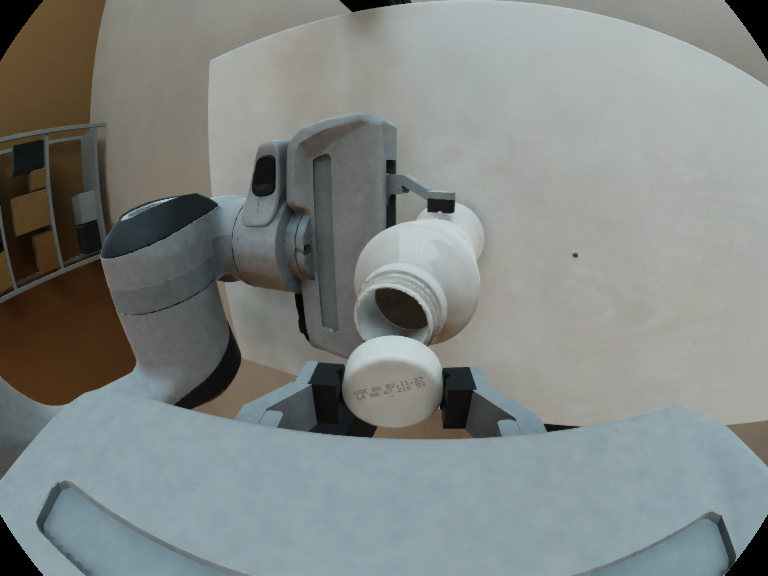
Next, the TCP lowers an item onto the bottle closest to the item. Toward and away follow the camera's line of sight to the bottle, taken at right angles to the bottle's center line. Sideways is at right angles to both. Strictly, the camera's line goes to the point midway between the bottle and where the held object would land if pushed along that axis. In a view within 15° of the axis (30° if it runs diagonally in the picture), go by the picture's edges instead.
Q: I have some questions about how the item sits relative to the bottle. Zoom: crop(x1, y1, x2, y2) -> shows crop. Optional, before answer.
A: crop(270, 240, 510, 480)
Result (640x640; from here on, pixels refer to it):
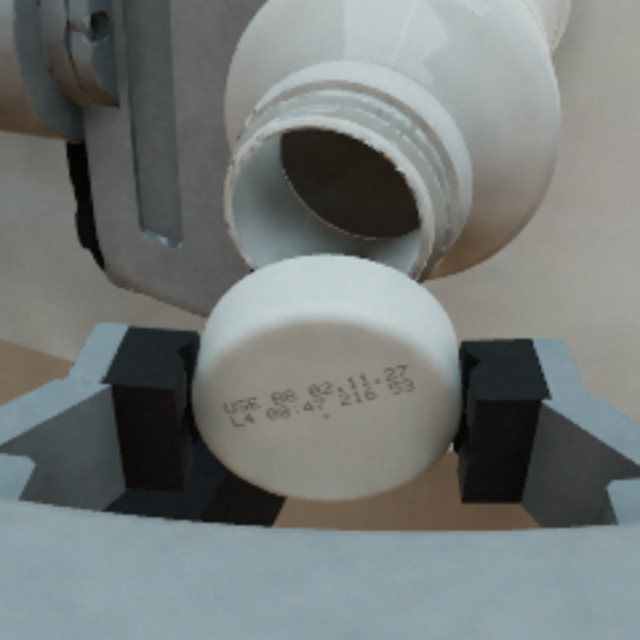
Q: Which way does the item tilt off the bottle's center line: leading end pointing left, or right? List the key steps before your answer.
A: Leading end at (329, 361)
10 mm back along its center line: (326, 405)
If it were straight, that would be at (308, 402)
The difference has a component of 17.5 px right
At about 7.07 px/mm, that's 17.5 / 7.07 = 2.5 mm
Its back end leans asin(2.5 / 10) = 14° that way, so its leading end points left
=> left
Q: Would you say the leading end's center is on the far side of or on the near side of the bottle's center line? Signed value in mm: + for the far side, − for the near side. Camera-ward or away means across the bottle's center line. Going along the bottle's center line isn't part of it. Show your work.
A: Leading end at (329, 361), bottle at (322, 223)
Gap along the axis ≈ 8.9 mm
Pushed straight on, it lands at (346, 328)
Its miss has a component of 79.8 px to the far side
Scale that way ≈ 5.25 px/mm
Offset = 79.8 / 5.25 = 15.2 mm
=> 15.2
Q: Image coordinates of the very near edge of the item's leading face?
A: (386, 264)
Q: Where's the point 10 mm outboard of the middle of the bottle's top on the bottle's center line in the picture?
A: (300, 255)
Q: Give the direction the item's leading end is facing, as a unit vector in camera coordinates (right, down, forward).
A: [0.06, -0.39, 0.92]
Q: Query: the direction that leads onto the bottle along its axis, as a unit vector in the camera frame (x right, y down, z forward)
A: [0.32, -0.35, 0.88]
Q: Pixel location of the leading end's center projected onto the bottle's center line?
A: (303, 251)
